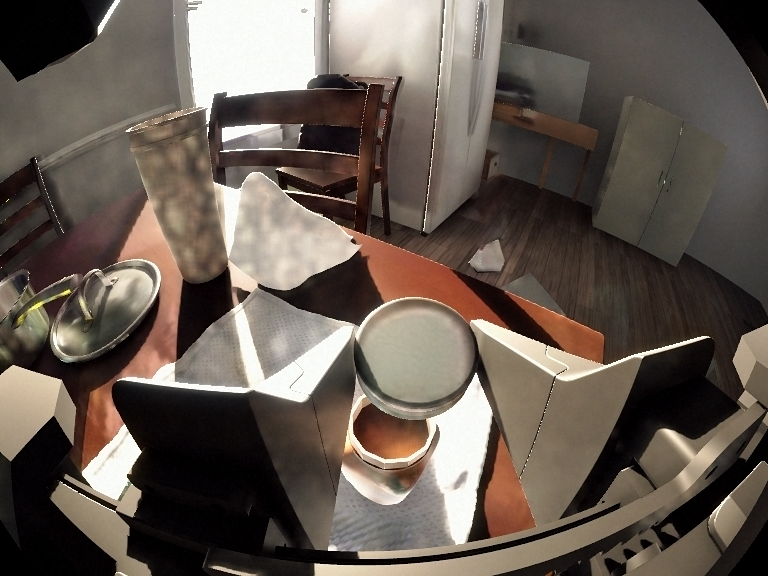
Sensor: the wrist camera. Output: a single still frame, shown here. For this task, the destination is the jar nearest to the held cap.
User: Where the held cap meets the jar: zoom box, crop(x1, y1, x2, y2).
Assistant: crop(300, 320, 510, 530)
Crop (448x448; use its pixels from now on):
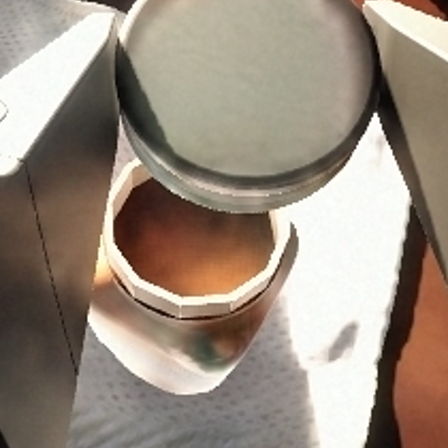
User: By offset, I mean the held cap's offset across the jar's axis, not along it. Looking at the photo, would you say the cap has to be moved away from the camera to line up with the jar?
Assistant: No
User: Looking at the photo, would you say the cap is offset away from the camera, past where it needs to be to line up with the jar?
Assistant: Yes
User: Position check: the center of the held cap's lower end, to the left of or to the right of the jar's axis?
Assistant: right
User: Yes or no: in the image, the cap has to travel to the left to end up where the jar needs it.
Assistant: Yes
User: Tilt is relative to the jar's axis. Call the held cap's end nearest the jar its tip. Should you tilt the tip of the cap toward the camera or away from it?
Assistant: toward
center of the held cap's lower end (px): [244, 92]
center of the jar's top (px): [197, 217]
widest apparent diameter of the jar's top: 186 px
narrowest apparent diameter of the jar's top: 164 px
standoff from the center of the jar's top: 26.9 mm
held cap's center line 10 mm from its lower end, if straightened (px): [251, 56]
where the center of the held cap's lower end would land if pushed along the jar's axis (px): [228, 169]
